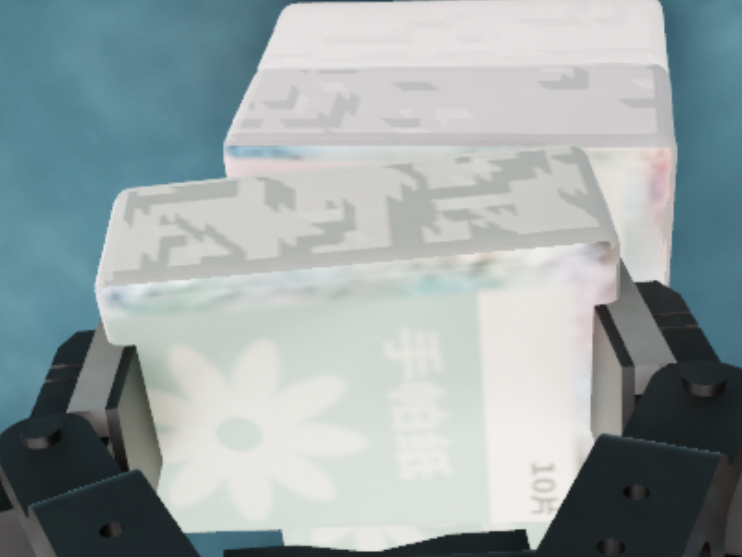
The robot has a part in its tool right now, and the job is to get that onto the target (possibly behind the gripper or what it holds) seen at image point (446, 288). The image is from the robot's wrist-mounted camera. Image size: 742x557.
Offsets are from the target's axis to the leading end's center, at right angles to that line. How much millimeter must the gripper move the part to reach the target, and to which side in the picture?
13.0 mm to the right
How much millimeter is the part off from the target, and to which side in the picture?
13.0 mm to the left
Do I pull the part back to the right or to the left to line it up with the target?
right
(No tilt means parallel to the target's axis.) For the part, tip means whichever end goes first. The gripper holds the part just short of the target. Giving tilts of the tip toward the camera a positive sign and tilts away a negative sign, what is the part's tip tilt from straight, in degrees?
-3°
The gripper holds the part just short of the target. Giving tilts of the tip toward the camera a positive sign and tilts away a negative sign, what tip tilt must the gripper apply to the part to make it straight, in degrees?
+3°
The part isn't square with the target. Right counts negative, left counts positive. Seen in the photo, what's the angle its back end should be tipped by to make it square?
11°
